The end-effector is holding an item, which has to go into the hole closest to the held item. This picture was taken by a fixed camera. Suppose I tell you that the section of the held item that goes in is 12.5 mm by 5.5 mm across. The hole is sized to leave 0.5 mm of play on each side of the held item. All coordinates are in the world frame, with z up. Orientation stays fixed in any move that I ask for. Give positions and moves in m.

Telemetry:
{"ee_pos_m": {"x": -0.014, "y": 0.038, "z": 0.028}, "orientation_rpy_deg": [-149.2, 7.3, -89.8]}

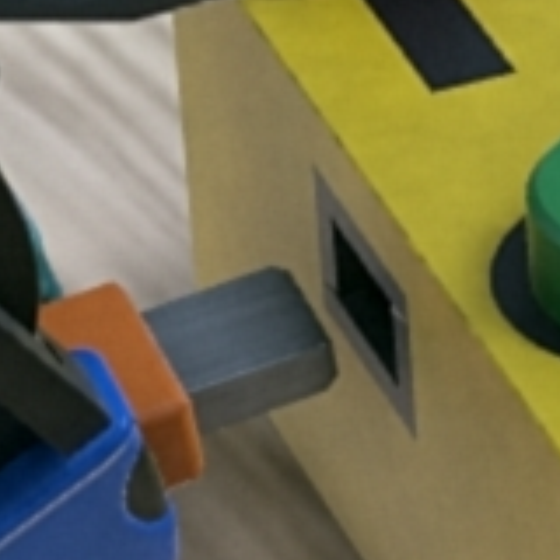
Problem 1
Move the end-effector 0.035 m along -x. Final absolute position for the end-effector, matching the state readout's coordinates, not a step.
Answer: {"x": -0.049, "y": 0.038, "z": 0.028}
